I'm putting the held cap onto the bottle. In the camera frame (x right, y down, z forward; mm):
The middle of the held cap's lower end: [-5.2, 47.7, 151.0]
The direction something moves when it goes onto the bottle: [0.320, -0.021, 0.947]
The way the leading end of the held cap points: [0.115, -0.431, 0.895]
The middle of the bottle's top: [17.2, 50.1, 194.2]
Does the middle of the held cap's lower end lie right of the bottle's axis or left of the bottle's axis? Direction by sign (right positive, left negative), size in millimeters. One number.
-7.4
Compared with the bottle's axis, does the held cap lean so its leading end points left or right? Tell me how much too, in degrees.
Left, 10°
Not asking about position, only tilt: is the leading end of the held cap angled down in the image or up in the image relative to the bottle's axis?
Up
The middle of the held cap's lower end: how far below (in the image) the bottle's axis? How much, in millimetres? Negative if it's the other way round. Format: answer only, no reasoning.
-3.4
